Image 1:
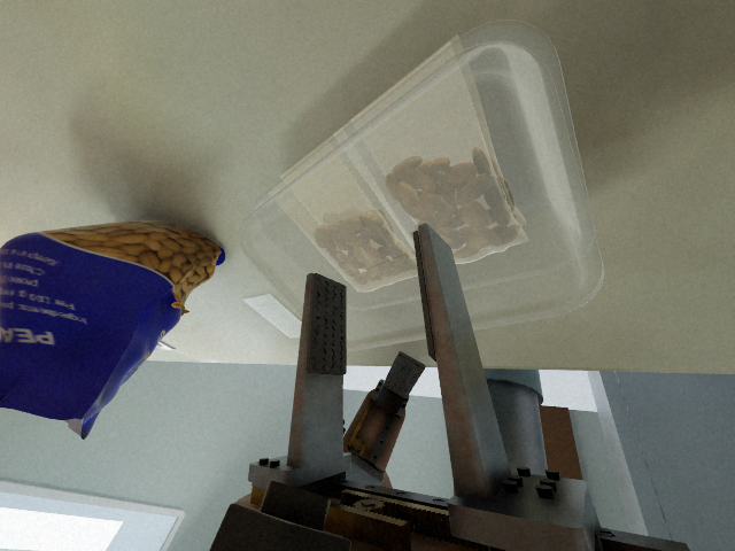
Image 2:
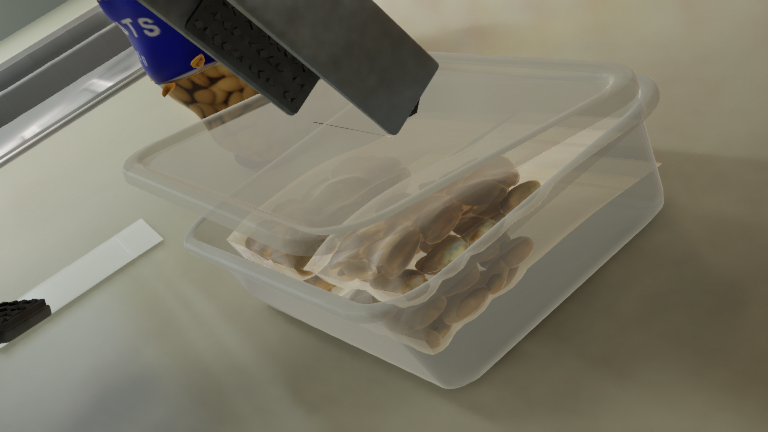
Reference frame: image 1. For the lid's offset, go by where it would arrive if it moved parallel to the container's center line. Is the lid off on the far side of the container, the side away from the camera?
Yes

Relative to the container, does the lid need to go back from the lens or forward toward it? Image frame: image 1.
Forward toward the lens, 5 mm.

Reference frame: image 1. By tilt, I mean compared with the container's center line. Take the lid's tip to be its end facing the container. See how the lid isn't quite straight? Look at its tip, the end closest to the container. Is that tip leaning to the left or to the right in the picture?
Right

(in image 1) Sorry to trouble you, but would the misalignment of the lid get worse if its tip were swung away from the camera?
Yes
